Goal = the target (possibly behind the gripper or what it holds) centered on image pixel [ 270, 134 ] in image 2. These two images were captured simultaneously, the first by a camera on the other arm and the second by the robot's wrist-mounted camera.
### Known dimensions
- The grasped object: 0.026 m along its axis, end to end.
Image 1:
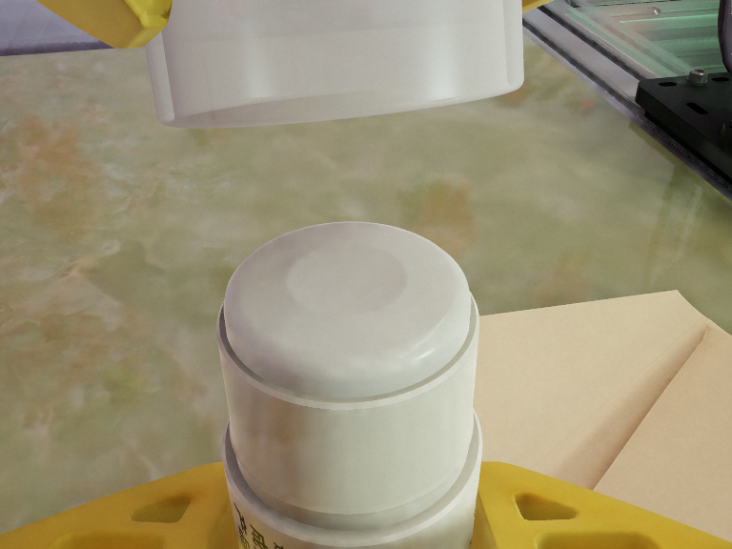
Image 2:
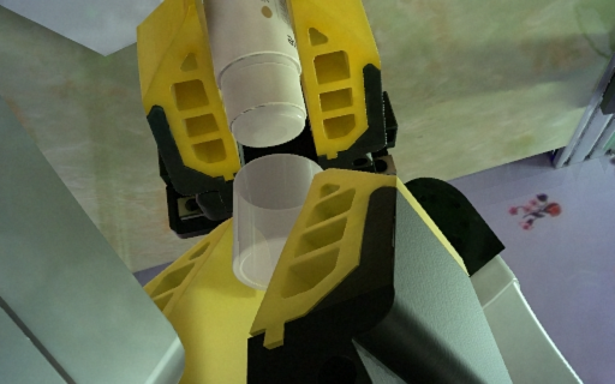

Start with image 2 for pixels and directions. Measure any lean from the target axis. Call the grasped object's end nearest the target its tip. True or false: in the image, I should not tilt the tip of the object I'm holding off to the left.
False
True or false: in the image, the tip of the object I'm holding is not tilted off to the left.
True
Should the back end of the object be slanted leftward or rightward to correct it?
It should be slanted rightward.
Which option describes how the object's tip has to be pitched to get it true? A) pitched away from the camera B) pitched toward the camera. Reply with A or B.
B
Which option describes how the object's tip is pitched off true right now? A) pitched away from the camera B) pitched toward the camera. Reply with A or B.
A
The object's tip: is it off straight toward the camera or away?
Away, by 18°.
